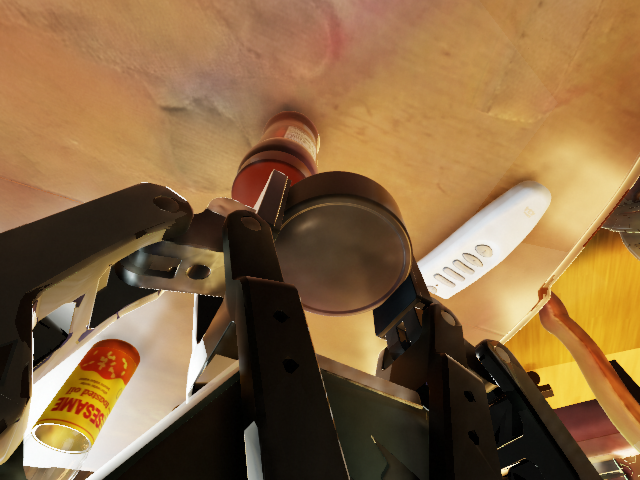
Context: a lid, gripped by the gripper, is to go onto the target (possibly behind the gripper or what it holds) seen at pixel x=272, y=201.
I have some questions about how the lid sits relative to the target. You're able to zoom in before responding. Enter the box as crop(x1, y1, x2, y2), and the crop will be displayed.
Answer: crop(180, 10, 550, 380)
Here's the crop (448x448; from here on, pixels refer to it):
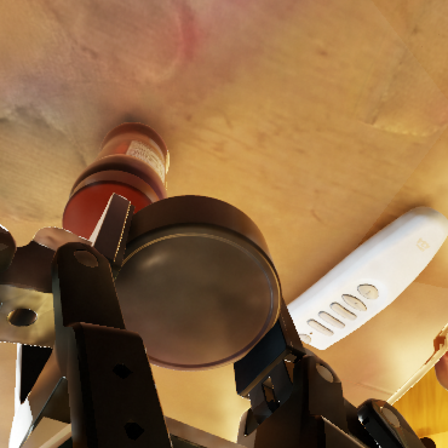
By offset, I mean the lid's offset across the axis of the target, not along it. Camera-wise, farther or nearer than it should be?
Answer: Nearer
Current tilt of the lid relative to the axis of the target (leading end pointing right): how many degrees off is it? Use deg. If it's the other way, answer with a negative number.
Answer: 1
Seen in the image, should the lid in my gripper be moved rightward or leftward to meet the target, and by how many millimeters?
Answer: Leftward, 28.3 mm
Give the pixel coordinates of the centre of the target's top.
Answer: (111, 232)
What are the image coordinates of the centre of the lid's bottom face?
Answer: (188, 270)
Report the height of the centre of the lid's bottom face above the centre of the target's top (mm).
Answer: 38.3 mm
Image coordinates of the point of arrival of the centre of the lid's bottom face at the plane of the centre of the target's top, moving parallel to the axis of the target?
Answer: (185, 219)
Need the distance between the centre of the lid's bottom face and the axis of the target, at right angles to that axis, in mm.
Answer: 29.9 mm
